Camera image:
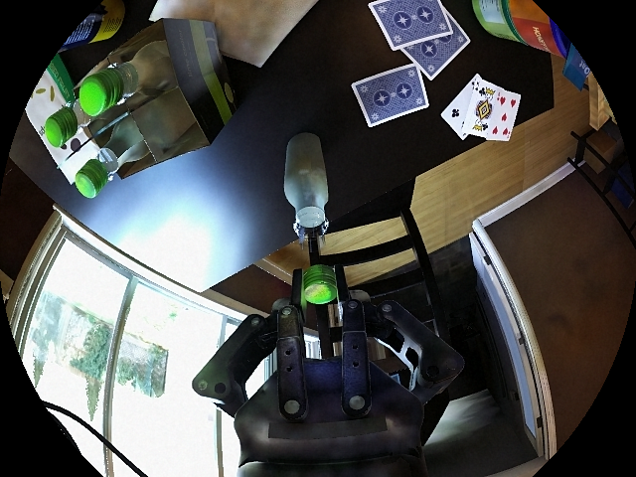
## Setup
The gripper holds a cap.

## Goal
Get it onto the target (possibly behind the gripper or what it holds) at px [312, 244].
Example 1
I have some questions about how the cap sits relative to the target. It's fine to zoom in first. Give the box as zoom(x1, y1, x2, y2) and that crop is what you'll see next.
zoom(270, 220, 370, 320)
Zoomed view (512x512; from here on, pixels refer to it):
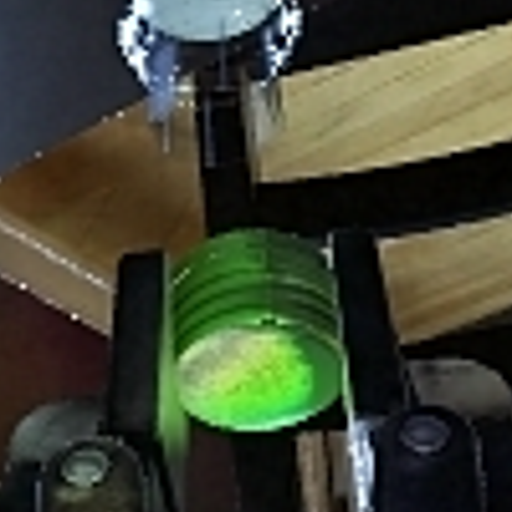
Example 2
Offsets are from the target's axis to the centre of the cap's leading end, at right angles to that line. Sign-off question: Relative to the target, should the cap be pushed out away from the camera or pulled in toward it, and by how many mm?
In toward the camera, 12.4 mm
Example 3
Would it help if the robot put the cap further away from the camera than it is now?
No
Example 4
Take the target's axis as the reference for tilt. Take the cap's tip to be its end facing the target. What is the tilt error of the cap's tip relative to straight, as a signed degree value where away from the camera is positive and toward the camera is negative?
+11°
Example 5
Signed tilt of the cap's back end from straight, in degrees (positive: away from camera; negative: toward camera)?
-11°
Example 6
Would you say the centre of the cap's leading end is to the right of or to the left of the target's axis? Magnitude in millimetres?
2.9 mm right
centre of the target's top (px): (217, 128)
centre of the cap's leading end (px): (251, 288)
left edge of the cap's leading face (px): (164, 295)
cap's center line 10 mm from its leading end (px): (256, 340)
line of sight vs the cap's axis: 49°
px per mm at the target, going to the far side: 4.1
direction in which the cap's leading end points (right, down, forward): [-0.07, -0.62, 0.78]
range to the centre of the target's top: 17.1 cm
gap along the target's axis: 21.1 mm
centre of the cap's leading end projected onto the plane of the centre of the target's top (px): (240, 174)
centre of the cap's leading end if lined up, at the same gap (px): (227, 245)
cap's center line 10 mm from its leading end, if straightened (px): (256, 347)
